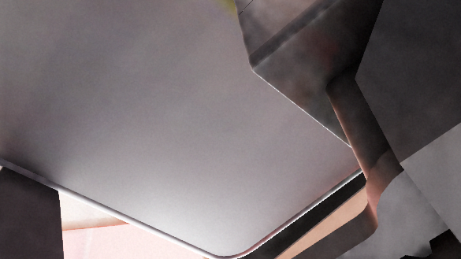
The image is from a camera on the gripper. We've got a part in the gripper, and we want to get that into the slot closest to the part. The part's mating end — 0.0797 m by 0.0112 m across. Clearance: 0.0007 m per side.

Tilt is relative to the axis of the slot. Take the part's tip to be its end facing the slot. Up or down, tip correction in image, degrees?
Up 4°

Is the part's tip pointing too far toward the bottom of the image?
Yes

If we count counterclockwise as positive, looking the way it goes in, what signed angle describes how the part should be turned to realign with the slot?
3°

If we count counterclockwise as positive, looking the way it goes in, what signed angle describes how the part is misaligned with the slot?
-3°

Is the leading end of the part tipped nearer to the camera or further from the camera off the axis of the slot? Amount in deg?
Nearer, 3°

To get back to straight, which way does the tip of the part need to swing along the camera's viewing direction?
Away from the camera

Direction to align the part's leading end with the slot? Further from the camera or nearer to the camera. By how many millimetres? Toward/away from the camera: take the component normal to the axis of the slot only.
Nearer, 0.1 mm
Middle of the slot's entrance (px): (323, 198)
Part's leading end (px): (315, 194)
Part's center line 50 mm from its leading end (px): (209, 126)
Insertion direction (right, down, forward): [0.65, 0.39, 0.65]
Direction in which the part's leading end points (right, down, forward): [0.65, 0.45, 0.61]
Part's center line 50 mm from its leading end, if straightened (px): (208, 138)
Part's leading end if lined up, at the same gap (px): (315, 194)
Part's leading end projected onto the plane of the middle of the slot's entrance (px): (323, 198)
